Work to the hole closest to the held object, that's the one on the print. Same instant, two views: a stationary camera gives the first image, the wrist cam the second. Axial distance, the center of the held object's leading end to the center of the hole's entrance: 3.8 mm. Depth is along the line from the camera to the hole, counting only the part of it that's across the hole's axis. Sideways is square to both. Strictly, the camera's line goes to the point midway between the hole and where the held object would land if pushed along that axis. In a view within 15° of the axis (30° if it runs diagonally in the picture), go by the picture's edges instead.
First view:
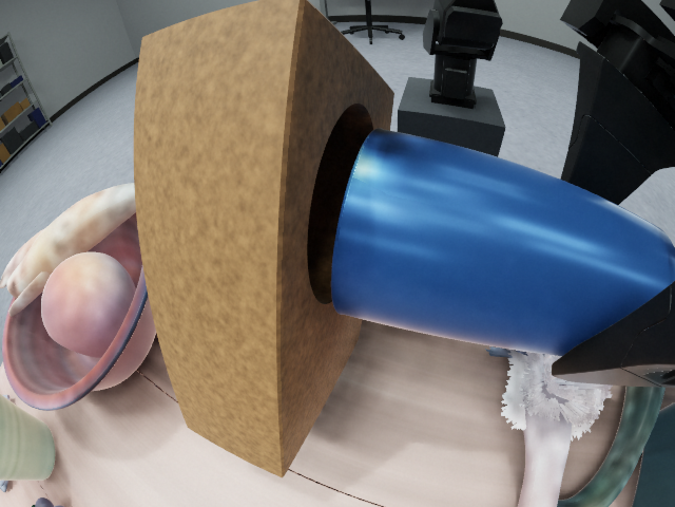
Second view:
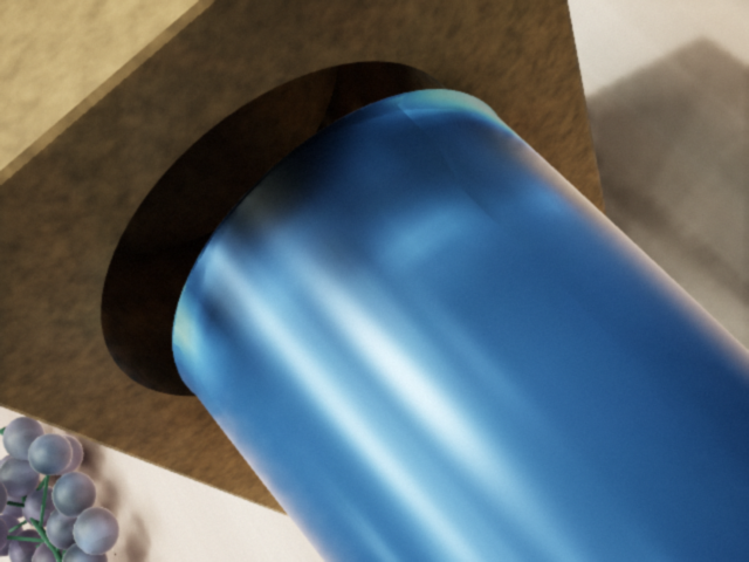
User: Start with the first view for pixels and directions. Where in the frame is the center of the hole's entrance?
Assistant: [350, 205]

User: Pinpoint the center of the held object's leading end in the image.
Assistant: [363, 221]

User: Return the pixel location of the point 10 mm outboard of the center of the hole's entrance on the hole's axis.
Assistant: [382, 211]

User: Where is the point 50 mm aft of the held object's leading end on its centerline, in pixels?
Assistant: [514, 258]

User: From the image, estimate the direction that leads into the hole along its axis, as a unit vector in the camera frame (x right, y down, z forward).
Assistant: [-0.94, -0.21, 0.27]

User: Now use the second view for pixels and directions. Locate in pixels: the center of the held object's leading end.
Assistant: [350, 259]

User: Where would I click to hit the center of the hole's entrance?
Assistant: [301, 246]

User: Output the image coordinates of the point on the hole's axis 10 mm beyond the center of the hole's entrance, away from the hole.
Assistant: [339, 291]

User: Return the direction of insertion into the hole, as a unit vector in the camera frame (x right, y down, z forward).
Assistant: [-0.58, -0.65, 0.49]

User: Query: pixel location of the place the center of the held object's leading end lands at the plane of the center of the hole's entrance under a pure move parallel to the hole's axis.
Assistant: [336, 243]

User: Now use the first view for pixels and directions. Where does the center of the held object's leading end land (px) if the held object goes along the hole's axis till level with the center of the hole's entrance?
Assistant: [352, 219]

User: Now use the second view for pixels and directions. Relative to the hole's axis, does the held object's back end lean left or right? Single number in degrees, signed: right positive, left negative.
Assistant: 0.8

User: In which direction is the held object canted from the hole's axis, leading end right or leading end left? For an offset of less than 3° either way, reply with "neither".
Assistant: neither

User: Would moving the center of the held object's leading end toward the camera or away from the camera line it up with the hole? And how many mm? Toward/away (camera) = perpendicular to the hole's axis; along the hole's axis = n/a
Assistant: Toward, 5.5 mm

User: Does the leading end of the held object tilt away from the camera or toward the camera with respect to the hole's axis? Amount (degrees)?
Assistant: Toward, 1.4°

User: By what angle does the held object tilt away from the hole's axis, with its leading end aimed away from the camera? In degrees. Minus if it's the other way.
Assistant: -1.4

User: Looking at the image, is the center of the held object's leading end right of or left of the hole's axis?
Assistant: Right

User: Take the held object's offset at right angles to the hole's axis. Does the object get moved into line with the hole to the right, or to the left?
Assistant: left

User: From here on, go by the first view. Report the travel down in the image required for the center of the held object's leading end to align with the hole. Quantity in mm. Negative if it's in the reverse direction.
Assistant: -4.3

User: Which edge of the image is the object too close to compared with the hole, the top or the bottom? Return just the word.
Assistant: bottom
